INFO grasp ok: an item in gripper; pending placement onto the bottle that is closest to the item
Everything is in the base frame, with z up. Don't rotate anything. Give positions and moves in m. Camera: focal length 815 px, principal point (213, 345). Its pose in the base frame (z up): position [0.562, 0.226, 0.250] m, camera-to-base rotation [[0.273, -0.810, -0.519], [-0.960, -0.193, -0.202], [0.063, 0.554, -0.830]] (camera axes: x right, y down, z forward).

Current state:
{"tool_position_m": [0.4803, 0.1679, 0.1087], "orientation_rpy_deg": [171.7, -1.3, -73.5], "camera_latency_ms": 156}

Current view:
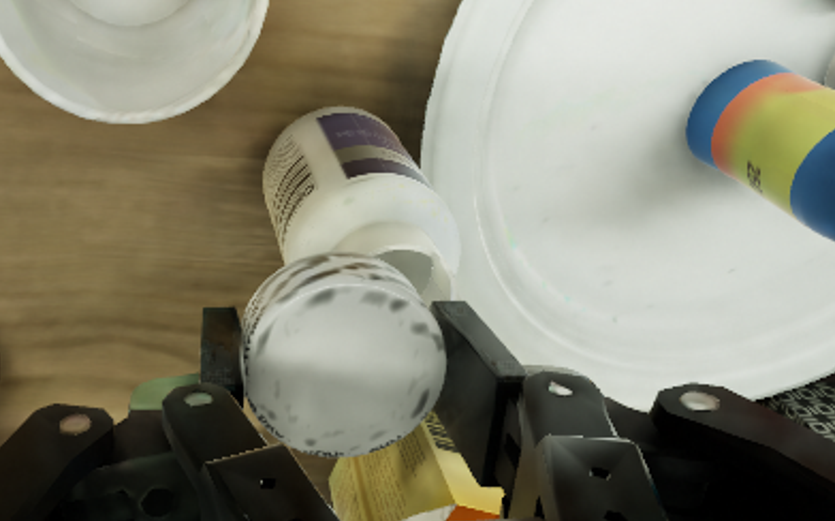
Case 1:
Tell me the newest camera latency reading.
156 ms
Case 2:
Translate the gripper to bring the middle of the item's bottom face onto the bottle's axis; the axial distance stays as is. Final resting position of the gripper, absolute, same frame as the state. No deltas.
[0.4777, 0.1454, 0.1087]
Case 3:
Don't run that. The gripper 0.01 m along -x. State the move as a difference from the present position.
[-0.0100, 0.0000, 0.0000]
